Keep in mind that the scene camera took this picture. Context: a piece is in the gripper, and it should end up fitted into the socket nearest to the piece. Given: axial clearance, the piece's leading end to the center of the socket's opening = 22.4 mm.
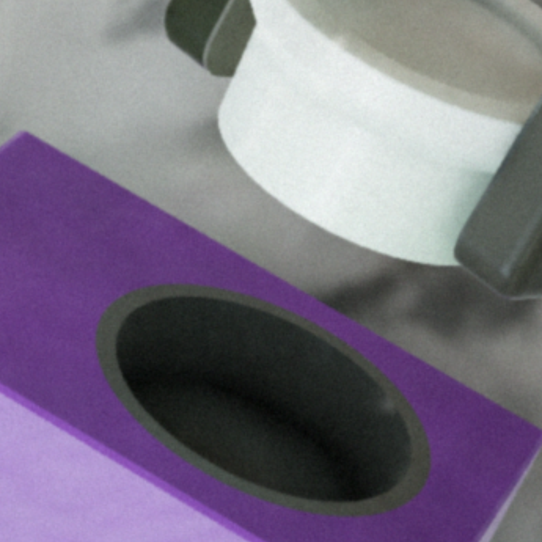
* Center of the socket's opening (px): (264, 395)
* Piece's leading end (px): (361, 174)
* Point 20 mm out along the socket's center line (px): (349, 224)
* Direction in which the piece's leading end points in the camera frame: [-0.37, 0.84, 0.41]
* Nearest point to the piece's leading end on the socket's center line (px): (360, 203)
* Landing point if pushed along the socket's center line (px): (267, 364)

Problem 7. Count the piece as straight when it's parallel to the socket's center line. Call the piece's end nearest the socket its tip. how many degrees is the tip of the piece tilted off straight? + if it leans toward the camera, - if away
+2°

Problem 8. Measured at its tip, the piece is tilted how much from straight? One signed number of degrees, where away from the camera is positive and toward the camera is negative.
-2°

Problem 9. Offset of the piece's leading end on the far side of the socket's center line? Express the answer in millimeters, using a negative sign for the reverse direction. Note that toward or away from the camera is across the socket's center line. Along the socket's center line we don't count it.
5.4

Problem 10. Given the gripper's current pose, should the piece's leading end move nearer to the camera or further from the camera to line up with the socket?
Nearer
